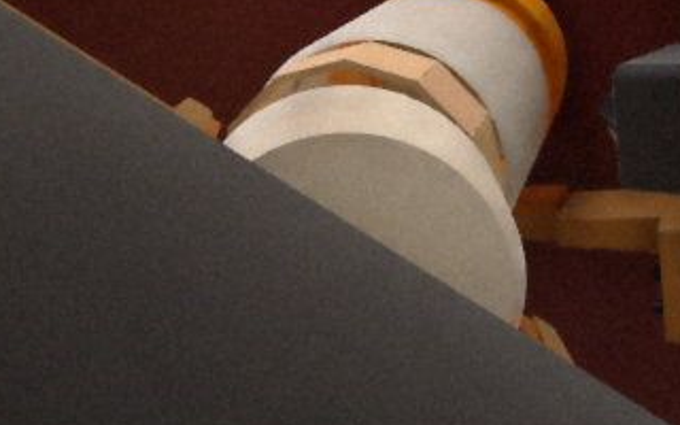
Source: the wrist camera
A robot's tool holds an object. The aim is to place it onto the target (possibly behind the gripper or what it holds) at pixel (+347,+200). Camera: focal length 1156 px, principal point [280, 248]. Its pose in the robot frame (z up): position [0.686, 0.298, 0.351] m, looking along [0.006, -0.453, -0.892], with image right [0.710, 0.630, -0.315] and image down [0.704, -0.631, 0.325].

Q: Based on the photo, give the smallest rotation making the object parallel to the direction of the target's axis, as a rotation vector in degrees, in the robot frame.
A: [11, -11, 0]
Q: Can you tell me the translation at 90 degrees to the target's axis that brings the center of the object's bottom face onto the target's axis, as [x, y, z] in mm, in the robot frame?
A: [-4.6, 0.8, 0.0]
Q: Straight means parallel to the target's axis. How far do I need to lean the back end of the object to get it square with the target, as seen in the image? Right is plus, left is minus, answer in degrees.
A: -15°
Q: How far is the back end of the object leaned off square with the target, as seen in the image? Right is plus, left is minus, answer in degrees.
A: 15°
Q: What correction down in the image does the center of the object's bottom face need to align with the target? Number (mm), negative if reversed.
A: -3.6
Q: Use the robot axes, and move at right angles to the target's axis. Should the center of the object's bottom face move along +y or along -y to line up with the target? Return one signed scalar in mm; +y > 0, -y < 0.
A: 0.8
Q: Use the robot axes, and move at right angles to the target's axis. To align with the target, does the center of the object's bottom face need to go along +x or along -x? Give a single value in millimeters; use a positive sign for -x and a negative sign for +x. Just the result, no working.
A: 4.6
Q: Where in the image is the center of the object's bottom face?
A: [346, 243]
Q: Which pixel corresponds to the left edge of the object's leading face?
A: [187, 239]
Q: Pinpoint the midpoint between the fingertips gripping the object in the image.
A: [352, 250]
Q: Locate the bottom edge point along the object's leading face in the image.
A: [343, 388]
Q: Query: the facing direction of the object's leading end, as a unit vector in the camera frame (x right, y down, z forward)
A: [0.06, -0.33, 0.94]
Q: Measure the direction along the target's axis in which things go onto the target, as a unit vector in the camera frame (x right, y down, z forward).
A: [0.31, -0.33, 0.89]
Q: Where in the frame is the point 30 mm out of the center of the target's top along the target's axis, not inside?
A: [292, 260]
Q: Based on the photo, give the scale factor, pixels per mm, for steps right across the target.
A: 5.7
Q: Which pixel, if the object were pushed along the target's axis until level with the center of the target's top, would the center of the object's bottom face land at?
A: [363, 222]
